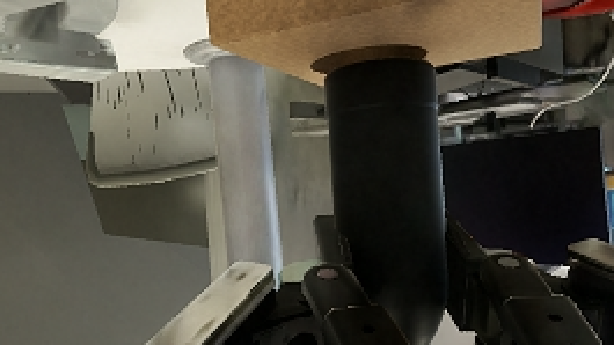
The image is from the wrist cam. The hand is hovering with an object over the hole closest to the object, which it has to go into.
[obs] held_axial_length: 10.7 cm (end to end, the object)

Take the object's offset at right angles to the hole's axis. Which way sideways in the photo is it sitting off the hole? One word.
right
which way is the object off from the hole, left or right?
right
